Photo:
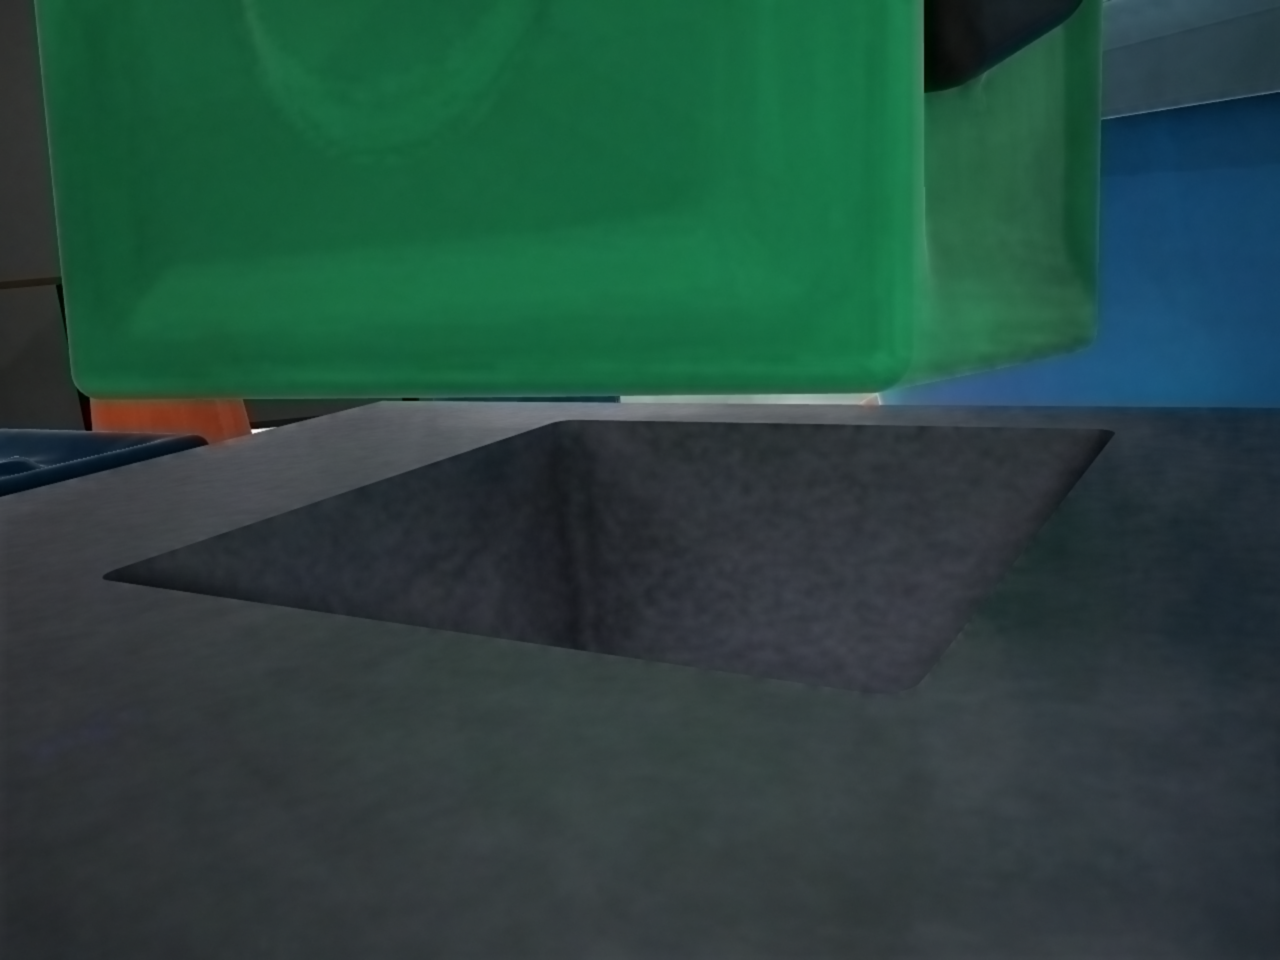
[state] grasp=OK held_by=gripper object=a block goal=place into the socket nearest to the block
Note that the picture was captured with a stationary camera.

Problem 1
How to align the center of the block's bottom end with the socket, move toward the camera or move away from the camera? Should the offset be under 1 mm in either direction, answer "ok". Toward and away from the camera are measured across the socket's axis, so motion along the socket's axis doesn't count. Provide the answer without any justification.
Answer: ok

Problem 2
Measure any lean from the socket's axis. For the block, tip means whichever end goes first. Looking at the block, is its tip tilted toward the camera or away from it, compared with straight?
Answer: toward

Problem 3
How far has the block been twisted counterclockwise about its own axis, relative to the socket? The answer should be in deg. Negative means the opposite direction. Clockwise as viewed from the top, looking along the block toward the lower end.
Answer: 1

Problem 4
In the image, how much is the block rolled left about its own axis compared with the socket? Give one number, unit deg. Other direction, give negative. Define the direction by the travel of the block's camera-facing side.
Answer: -1

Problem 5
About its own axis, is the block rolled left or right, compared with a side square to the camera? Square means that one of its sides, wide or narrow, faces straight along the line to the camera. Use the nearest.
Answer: Left
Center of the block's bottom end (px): (642, 374)
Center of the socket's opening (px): (656, 495)
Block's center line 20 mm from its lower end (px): (631, 87)
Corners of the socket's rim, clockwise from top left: (89, 577), (562, 419), (1119, 429), (907, 698)
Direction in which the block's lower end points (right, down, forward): [0.04, 0.99, 0.13]
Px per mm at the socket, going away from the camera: 3.2
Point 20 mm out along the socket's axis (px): (632, 217)
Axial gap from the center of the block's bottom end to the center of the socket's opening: 9.0 mm
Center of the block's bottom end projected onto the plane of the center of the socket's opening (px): (652, 494)
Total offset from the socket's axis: 0.6 mm
